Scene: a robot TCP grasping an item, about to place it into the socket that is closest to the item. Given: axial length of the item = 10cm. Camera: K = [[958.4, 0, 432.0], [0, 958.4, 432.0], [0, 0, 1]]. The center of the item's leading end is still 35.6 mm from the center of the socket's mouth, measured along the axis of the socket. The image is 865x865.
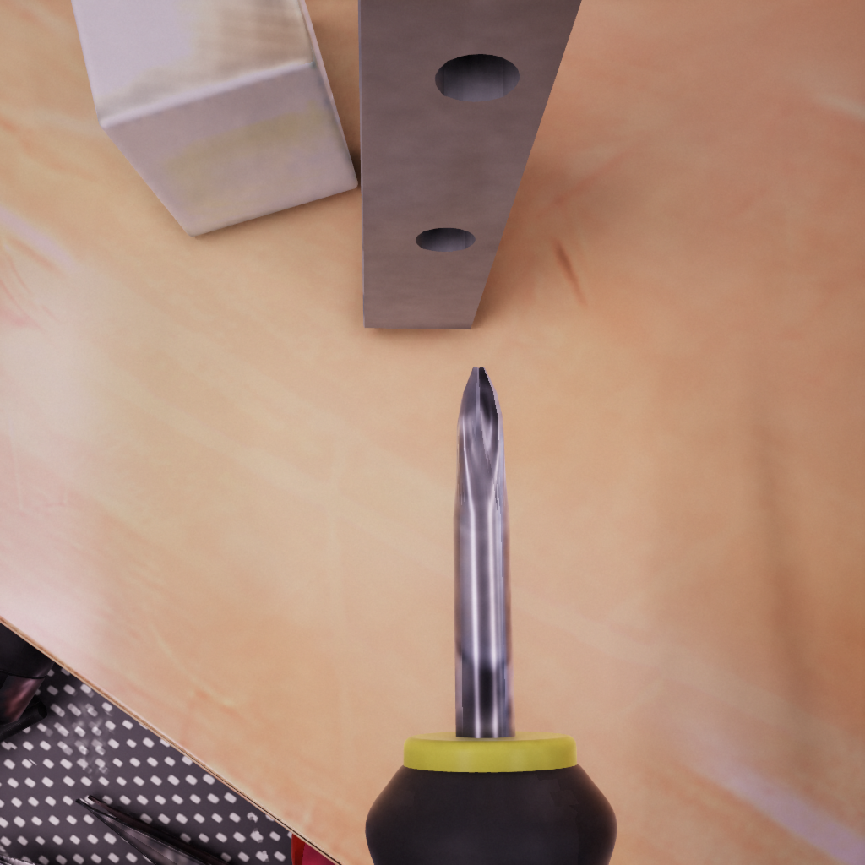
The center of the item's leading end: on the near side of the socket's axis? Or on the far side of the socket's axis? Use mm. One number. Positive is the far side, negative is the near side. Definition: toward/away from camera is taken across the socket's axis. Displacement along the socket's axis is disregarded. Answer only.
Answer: -2.7

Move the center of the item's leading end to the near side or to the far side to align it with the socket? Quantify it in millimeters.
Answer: 2.7 mm to the far side

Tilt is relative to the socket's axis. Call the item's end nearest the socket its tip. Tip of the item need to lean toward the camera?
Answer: Yes

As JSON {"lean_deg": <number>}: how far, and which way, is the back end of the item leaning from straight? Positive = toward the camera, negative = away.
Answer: {"lean_deg": 2.1}
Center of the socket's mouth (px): [476, 79]
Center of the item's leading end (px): [478, 368]
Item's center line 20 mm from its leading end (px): [481, 557]
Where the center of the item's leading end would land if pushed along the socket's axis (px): [472, 66]
